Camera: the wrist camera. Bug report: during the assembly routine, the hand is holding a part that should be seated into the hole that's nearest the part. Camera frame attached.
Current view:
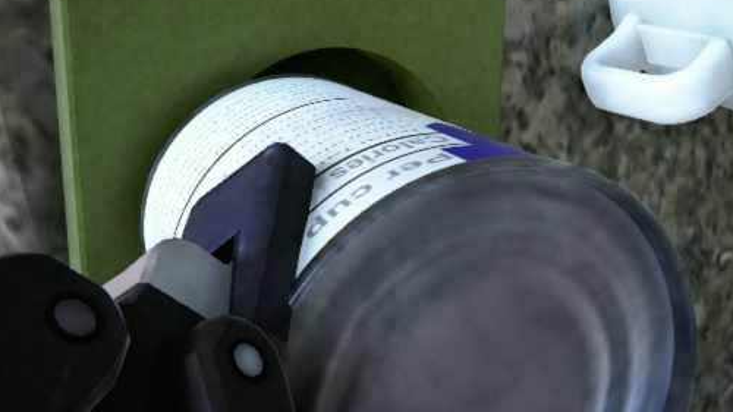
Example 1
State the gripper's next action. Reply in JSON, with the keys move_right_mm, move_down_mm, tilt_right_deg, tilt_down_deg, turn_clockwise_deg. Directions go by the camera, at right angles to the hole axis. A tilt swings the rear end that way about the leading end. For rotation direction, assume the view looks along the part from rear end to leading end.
{"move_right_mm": 14.6, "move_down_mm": -4.6, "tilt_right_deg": 2, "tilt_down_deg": 2, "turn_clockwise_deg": 0}

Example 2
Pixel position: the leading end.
(291, 215)

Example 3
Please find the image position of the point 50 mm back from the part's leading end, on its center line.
(356, 276)

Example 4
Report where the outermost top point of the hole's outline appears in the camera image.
(329, 47)

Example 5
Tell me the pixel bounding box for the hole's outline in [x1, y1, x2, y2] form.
[193, 47, 455, 313]

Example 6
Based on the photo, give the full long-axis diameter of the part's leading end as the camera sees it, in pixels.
291 px

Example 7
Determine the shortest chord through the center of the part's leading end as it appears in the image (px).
265 px

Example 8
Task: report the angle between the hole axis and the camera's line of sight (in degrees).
25°

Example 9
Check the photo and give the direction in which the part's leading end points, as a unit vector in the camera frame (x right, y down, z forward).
[-0.45, -0.18, 0.87]

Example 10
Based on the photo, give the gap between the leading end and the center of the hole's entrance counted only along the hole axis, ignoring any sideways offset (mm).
6.5 mm

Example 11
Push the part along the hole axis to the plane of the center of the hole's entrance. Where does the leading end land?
(284, 208)

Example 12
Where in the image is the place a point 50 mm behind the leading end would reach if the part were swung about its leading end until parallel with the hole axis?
(365, 282)

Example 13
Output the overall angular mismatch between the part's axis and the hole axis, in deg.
3°
